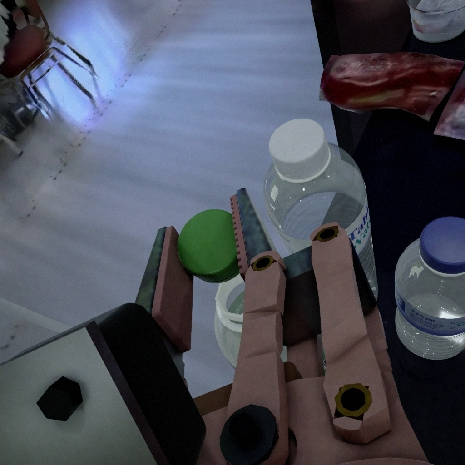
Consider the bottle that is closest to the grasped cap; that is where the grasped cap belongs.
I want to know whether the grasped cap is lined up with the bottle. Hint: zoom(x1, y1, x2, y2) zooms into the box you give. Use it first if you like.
zoom(160, 220, 310, 370)
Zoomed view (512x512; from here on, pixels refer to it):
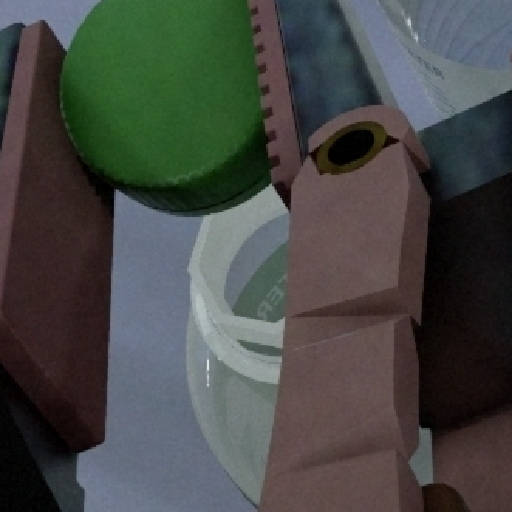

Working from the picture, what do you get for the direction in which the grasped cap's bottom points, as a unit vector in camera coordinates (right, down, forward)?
[0.34, 0.36, 0.87]

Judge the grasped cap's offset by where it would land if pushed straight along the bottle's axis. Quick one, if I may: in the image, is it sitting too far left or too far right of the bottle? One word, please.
right

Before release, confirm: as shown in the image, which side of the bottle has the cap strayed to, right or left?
Right

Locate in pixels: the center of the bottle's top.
[267, 250]

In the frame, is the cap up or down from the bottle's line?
It's up from the line in the frame.

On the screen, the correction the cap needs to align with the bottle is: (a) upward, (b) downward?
(b) downward

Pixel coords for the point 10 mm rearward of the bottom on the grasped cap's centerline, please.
[169, 75]

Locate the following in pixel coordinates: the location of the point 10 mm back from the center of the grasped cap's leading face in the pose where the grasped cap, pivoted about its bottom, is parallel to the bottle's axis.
[170, 65]

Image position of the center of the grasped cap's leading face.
[201, 102]

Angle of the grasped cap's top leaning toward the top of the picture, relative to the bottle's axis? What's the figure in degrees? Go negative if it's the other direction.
-7

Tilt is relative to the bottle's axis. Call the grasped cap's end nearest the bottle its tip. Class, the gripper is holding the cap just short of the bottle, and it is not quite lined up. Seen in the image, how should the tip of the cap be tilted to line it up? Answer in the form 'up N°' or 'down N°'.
down 7°

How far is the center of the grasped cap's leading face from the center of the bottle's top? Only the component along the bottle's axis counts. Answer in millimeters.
29.0 mm

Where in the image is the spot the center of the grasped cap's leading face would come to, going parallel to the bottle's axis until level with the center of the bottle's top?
[277, 191]
